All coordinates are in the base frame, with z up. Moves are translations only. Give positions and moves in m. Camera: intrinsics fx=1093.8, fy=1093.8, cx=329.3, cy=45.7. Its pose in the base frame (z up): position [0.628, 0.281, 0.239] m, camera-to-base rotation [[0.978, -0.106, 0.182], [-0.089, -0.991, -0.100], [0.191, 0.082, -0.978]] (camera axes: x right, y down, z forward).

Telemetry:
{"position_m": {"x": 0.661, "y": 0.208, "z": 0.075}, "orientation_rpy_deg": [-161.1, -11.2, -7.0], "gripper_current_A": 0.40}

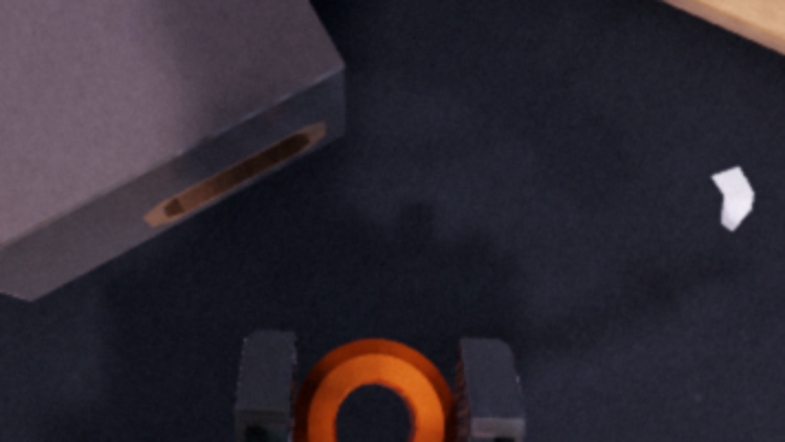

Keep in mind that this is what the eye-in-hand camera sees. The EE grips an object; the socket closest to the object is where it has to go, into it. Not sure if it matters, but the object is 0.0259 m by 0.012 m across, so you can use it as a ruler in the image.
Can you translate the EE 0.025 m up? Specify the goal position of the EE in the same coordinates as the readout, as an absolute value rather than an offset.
{"x": 0.661, "y": 0.208, "z": 0.100}
